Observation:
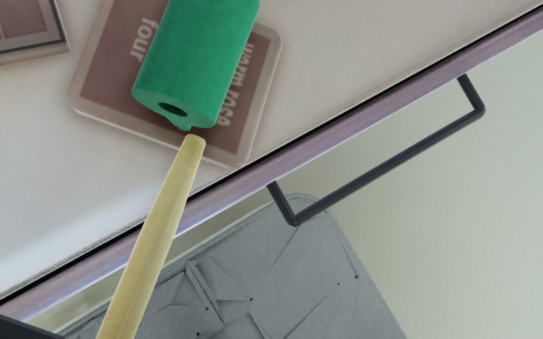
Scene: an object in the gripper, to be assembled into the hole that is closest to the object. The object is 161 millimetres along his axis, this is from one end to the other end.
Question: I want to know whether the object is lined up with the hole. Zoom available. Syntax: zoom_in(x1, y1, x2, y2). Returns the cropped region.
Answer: zoom_in(130, 70, 290, 230)
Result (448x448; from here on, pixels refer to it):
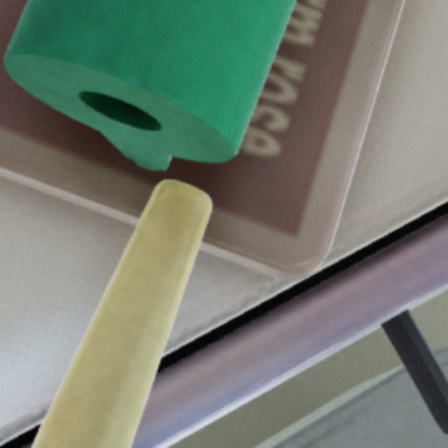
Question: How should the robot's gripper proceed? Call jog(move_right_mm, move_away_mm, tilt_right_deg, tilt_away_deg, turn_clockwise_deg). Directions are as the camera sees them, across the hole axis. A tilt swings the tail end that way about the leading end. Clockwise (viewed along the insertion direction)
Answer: jog(-10.5, -0.7, 0, 0, 0)
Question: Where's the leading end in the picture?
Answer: (187, 187)
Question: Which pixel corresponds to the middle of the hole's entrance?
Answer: (120, 111)
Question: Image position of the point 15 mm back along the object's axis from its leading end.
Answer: (141, 306)
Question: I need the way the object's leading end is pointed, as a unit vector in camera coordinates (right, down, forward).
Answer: [0.33, -0.92, 0.19]
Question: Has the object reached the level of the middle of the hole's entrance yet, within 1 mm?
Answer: No
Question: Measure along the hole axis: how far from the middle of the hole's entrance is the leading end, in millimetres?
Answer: 5.3 mm
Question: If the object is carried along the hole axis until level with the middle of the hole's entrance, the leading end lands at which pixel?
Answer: (203, 146)
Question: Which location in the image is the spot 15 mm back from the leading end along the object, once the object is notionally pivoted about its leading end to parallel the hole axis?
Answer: (141, 305)
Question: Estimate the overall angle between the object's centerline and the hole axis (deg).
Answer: 0
